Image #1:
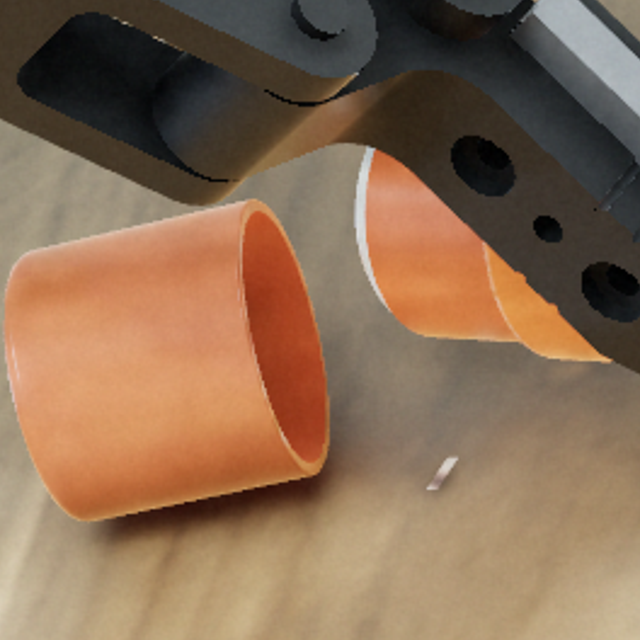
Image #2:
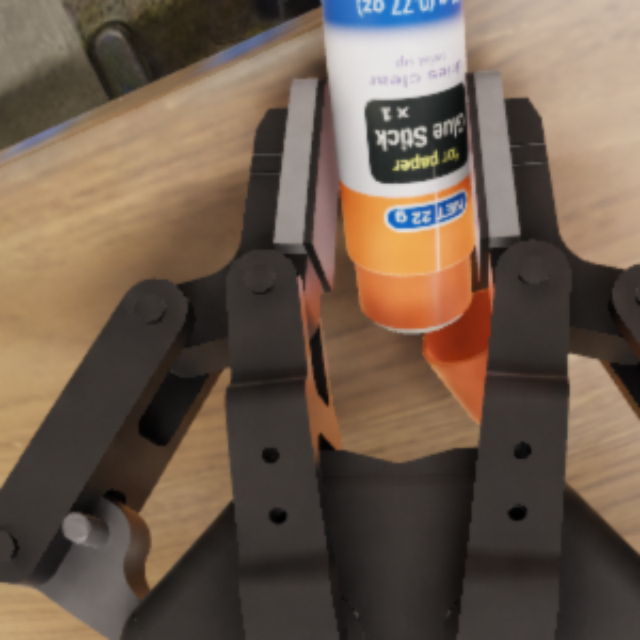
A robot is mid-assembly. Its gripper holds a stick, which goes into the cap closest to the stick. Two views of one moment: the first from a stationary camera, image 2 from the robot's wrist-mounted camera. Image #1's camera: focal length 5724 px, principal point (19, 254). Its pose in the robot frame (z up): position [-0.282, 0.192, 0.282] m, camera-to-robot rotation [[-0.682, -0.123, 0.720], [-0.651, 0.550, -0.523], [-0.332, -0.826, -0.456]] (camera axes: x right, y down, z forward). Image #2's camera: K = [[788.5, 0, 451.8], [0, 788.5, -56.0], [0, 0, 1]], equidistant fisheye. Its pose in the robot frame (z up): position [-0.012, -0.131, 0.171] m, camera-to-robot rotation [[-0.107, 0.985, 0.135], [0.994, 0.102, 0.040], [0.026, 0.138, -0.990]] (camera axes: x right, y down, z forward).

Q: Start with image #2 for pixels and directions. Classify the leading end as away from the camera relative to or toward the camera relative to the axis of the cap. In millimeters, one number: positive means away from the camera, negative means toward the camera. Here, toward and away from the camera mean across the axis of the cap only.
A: -5.2

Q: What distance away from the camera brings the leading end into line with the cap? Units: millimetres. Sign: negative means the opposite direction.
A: 5.2

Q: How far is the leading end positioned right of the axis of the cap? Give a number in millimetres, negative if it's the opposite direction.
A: -8.0

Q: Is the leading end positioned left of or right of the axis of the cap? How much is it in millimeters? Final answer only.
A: left, 8.0 mm

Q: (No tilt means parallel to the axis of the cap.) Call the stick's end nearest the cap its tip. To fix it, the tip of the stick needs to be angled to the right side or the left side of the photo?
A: It needs to be angled to the right side.

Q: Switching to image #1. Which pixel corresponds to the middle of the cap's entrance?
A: (285, 336)

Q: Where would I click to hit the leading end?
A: (417, 207)

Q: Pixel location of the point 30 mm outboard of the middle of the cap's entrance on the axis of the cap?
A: (583, 270)

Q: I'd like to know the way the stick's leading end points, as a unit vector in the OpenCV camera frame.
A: [-0.78, -0.04, 0.62]

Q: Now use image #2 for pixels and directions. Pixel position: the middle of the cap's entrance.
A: (471, 324)

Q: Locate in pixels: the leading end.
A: (416, 307)

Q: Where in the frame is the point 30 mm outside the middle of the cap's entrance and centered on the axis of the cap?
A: (407, 231)

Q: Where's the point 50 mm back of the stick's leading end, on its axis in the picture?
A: (399, 98)

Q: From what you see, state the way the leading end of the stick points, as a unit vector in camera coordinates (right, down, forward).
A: [0.05, 0.99, 0.13]

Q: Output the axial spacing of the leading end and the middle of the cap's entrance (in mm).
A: 15.3 mm

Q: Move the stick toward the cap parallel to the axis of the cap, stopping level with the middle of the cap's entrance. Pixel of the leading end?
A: (449, 352)

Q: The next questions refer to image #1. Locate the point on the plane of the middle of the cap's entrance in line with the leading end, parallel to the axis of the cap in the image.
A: (267, 241)
